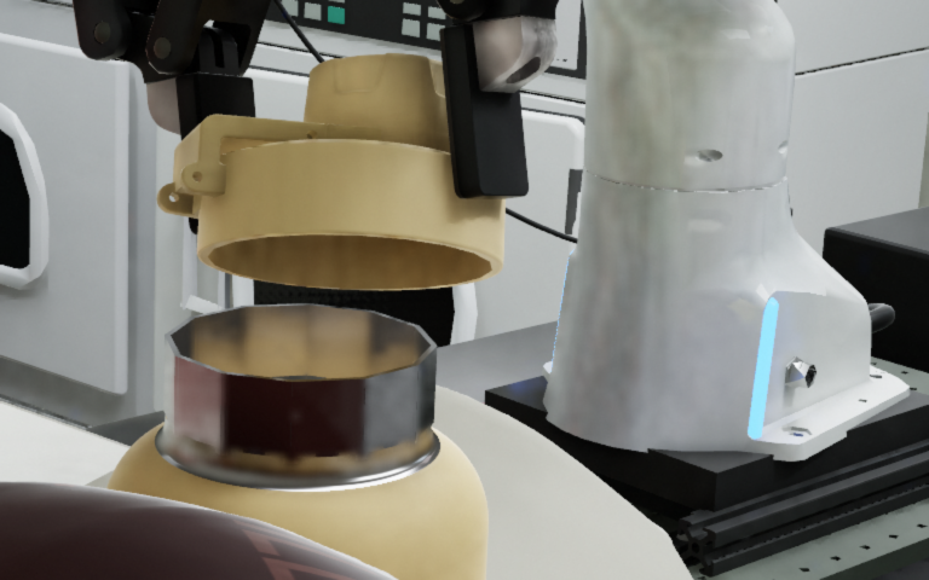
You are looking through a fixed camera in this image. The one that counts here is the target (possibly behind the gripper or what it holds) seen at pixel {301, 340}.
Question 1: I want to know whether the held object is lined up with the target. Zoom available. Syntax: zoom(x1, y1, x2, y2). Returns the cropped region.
zoom(30, 10, 600, 580)
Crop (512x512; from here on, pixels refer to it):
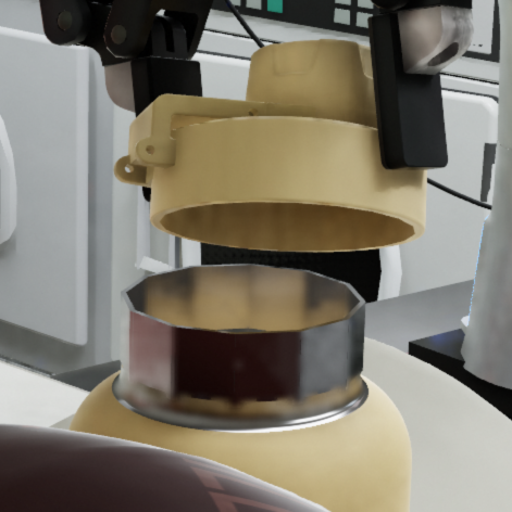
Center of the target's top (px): [244, 296]
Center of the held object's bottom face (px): [287, 228]
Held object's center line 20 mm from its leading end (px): [290, 151]
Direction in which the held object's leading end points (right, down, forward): [-0.03, 0.98, -0.18]
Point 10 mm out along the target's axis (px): [245, 259]
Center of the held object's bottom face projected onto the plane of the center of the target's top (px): [285, 304]
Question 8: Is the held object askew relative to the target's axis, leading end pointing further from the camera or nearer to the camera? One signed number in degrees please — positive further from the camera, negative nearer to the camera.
-26
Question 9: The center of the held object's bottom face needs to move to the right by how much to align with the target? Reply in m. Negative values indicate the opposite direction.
-0.0106
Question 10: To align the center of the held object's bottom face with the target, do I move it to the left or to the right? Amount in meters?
0.0106 m left
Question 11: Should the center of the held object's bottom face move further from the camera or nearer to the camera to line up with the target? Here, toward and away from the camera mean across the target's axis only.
Further
